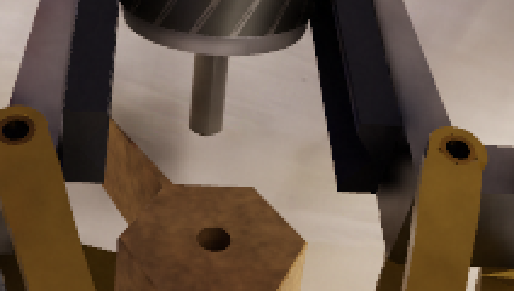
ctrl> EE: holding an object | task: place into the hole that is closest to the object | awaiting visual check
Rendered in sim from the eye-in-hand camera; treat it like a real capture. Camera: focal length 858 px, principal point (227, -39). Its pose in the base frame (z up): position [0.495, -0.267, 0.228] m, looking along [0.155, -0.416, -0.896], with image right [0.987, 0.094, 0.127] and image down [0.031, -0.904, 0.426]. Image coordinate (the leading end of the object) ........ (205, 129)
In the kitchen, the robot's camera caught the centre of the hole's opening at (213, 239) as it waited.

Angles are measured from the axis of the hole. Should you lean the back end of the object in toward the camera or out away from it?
toward
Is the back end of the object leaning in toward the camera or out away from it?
away
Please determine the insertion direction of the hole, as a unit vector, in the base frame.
[0.00, -1.00, 0.00]
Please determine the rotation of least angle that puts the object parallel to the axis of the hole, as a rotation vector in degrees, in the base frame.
[8, 0, 0]
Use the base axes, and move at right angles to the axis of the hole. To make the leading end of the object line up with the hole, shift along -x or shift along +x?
+x
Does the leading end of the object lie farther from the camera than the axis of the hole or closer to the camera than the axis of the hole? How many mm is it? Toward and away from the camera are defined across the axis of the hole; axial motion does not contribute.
closer, 1 mm
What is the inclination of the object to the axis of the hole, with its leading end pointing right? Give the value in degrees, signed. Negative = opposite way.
1
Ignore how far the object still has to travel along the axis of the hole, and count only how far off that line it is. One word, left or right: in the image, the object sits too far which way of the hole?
left
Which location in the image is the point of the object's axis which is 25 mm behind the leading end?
(213, 33)
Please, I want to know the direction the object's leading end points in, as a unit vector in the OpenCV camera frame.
[-0.08, 0.95, 0.29]
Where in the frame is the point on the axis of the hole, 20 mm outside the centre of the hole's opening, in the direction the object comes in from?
(220, 177)
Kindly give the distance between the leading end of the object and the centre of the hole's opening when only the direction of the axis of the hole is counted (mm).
35 mm
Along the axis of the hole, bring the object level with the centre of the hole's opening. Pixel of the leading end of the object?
(194, 239)
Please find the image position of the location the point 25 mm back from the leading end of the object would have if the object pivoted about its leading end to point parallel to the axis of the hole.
(214, 39)
